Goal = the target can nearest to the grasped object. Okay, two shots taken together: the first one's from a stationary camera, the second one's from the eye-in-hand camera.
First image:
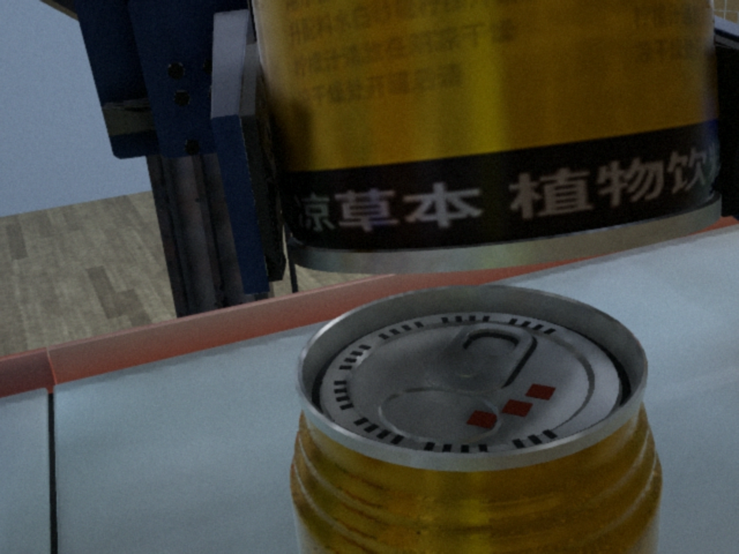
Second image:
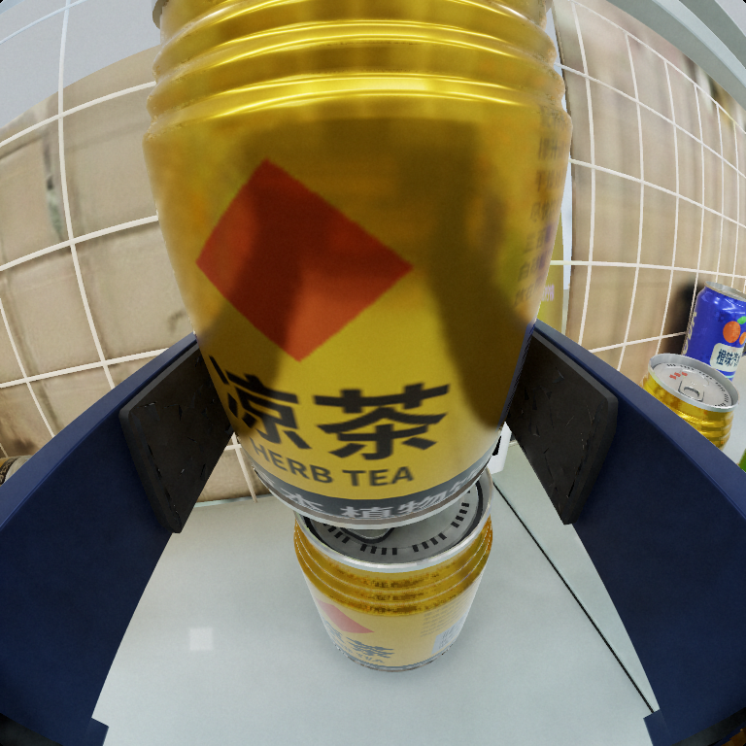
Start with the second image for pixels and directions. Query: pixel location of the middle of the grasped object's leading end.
(369, 412)

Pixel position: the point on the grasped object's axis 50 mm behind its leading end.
(360, 217)

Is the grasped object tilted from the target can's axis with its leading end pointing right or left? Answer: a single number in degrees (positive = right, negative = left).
-1

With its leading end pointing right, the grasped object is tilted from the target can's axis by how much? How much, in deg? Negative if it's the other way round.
-1

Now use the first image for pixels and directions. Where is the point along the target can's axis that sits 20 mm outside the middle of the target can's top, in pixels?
(461, 243)

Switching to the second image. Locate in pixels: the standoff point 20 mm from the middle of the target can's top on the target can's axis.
(390, 425)

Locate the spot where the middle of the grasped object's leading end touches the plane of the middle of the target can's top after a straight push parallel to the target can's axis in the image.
(373, 475)

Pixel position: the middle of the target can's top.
(392, 480)

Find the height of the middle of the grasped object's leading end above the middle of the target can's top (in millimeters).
22.5 mm

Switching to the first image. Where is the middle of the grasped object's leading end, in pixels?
(496, 230)

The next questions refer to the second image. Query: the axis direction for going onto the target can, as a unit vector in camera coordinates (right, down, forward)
[0.05, 0.88, 0.47]

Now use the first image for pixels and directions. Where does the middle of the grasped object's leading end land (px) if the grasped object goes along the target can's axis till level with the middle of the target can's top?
(499, 356)

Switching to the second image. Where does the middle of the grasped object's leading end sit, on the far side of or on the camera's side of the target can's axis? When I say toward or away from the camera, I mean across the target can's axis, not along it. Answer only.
Far side

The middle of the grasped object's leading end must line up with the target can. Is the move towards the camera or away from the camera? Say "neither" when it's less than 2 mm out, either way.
Towards

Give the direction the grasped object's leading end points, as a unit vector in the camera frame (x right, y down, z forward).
[0.03, 0.75, 0.66]

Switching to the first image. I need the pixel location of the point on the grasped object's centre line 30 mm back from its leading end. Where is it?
(477, 34)

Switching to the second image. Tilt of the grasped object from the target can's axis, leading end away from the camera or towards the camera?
Away

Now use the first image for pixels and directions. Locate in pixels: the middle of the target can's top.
(466, 353)
